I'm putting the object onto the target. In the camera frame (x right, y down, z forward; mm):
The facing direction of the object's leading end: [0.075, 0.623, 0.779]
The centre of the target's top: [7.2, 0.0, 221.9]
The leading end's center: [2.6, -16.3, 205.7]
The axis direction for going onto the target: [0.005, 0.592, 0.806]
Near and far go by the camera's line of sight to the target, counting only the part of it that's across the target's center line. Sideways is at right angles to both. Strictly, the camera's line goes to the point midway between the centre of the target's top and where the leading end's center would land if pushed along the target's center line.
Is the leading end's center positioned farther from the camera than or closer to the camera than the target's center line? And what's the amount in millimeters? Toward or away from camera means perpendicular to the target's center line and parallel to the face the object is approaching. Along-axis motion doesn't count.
Farther, 3.5 mm

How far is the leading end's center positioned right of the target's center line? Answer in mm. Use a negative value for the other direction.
-4.6

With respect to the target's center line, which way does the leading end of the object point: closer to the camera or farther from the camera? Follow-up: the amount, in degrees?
Closer, 2 degrees

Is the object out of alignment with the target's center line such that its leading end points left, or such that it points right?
Right
